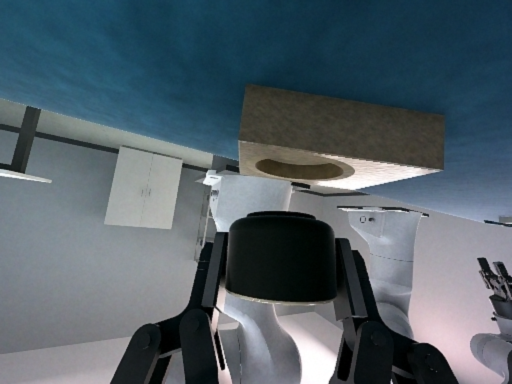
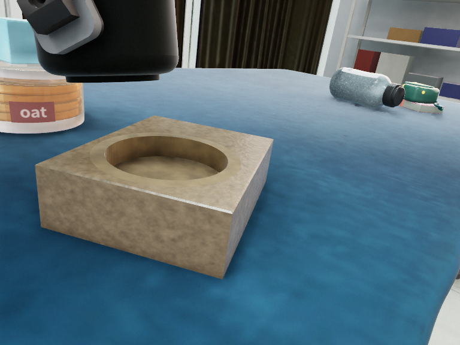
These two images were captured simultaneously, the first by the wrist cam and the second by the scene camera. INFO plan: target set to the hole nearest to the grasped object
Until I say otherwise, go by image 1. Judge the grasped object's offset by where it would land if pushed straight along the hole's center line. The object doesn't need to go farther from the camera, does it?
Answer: Yes, it does.
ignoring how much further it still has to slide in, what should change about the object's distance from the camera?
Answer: make it farther
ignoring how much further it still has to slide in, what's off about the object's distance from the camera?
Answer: it's too close
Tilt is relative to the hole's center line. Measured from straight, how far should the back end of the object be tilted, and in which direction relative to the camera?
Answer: 9°, away from the camera
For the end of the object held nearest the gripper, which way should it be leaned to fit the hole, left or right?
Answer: left
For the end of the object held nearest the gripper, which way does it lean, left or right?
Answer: right
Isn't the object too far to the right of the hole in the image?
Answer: No
